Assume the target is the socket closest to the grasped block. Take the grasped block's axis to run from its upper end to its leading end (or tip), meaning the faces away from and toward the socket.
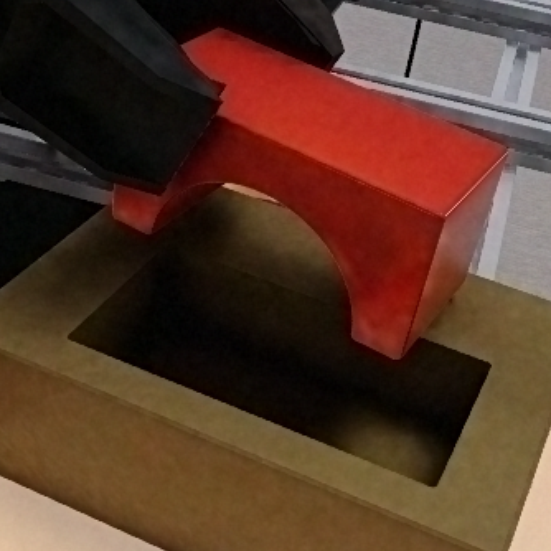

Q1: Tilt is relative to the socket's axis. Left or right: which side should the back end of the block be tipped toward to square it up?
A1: Left

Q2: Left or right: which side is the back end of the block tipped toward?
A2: Right

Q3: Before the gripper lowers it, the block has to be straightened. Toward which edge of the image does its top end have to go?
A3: Left

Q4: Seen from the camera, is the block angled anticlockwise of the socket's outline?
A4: No

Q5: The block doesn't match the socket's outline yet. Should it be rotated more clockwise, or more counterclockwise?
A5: It should be rotated more counterclockwise.

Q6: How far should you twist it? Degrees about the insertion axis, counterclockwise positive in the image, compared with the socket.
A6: +6

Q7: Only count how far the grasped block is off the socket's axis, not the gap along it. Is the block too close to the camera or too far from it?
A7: Too far
